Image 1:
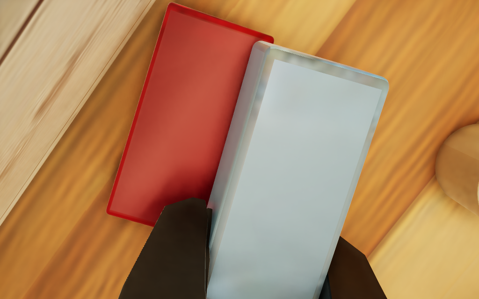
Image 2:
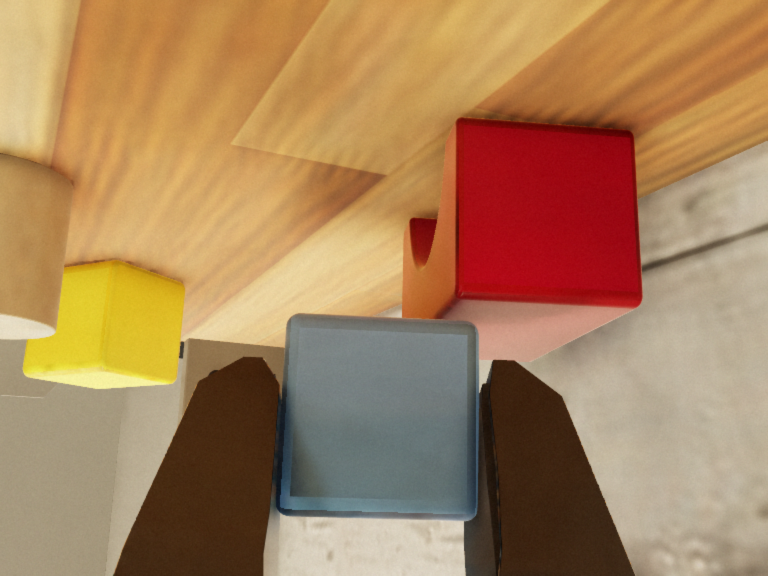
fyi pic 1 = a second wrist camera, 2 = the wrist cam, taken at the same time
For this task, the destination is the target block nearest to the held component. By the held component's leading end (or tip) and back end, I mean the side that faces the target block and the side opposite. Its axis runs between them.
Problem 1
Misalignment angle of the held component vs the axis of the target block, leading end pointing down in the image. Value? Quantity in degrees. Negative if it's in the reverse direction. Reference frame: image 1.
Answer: -0.5
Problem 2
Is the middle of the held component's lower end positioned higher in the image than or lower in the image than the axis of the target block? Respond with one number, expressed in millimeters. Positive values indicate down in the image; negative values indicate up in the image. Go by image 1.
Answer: 8.9
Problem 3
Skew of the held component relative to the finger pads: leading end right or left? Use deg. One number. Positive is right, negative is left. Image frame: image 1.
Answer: 0.1
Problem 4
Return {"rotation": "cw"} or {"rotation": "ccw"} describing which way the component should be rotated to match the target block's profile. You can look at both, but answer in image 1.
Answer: {"rotation": "cw"}
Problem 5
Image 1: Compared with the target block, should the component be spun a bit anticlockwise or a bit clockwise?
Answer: clockwise
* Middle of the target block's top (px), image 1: [188, 129]
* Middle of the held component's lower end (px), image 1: [272, 163]
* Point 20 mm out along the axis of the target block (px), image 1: [187, 144]
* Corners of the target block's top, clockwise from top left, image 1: [167, 1], [276, 39], [206, 244], [102, 215]
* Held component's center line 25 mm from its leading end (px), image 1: [288, 190]
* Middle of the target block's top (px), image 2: [501, 337]
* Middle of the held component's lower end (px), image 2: [372, 350]
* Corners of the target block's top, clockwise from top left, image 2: [455, 295], [647, 305], [532, 365], [399, 359]
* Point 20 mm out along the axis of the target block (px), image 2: [502, 447]
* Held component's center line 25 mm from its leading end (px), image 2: [367, 494]
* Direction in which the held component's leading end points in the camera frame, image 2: [0.03, -0.97, 0.26]
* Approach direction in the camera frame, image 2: [0.02, -0.97, 0.25]
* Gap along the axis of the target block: 3.8 mm
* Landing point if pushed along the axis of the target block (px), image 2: [372, 330]
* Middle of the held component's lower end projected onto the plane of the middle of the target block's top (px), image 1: [271, 159]
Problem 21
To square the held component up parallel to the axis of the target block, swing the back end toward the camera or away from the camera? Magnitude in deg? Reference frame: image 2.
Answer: Away, 0.4°
